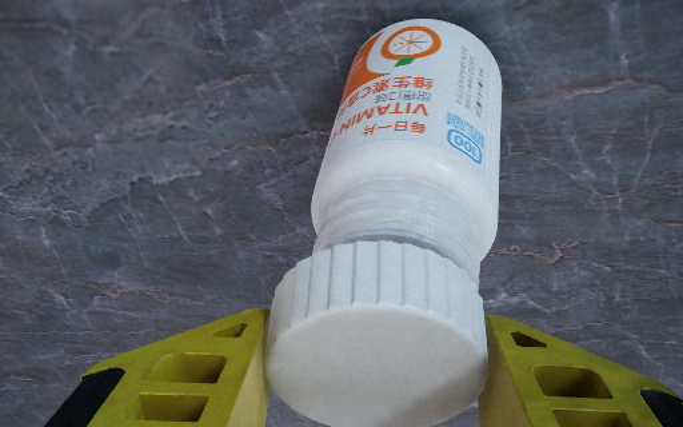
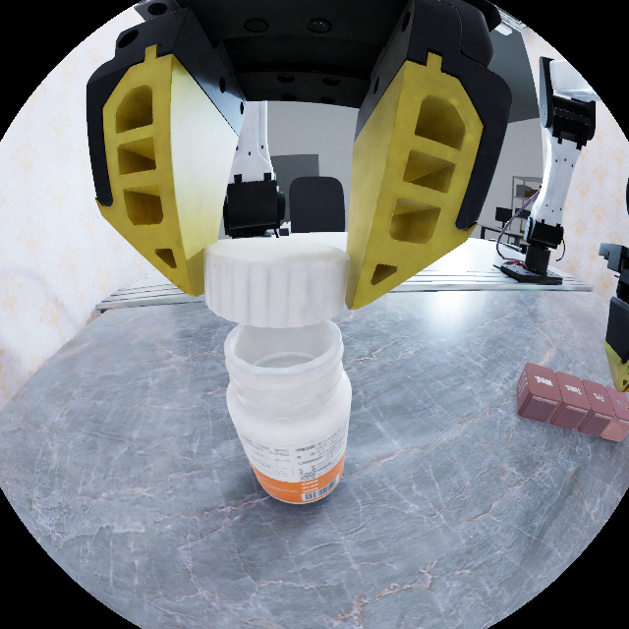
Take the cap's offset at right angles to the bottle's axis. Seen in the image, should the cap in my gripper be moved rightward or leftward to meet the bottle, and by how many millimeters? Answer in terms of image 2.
Rightward, 0.8 mm
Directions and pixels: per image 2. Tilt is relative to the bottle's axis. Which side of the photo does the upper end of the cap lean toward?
The right.
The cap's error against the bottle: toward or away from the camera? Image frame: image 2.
Away
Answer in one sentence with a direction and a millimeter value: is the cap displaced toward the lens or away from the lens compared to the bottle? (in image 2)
It is displaced 5.7 mm away from the lens.
